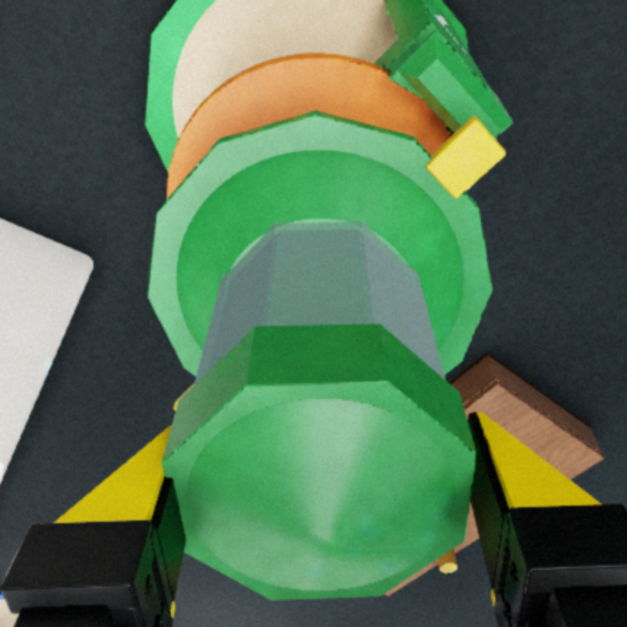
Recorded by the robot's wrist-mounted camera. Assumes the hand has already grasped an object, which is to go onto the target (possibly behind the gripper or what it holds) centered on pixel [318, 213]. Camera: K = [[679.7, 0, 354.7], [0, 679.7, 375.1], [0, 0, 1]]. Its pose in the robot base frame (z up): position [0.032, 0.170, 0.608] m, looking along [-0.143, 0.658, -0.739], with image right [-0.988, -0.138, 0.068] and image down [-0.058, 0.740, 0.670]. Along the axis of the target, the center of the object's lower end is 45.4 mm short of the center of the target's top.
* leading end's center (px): (321, 286)
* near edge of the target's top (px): (310, 56)
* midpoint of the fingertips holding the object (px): (321, 428)
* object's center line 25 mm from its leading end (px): (321, 326)
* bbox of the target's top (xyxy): [167, 57, 465, 330]
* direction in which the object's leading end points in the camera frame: [-0.04, -0.57, 0.82]
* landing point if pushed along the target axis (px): (317, 216)
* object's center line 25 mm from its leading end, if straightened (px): (324, 334)
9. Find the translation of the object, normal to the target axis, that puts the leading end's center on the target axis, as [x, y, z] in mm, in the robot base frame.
[-0.3, -1.4, 0.0]
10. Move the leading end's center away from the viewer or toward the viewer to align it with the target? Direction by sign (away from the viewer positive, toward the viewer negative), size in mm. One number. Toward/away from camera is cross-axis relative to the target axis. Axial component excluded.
-1.3
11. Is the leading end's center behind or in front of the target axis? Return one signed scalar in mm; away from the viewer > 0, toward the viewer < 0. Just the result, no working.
1.3
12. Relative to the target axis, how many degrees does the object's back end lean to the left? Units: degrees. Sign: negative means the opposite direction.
1
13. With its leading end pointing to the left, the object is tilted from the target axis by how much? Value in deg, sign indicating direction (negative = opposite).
-1
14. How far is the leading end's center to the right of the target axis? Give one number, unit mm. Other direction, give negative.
-0.5
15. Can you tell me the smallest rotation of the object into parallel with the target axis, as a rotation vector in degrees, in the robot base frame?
[-7, -2, 0]
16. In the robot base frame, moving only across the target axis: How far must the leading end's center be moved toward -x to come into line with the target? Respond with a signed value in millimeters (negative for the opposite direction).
0.3
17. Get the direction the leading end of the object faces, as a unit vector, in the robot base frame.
[-0.04, 0.12, -0.99]
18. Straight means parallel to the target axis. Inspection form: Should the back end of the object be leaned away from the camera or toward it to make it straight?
The back end should be leaned 7° away from the camera.
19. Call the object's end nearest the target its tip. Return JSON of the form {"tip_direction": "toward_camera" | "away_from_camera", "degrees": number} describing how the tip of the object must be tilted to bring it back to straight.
{"tip_direction": "toward_camera", "degrees": 7}
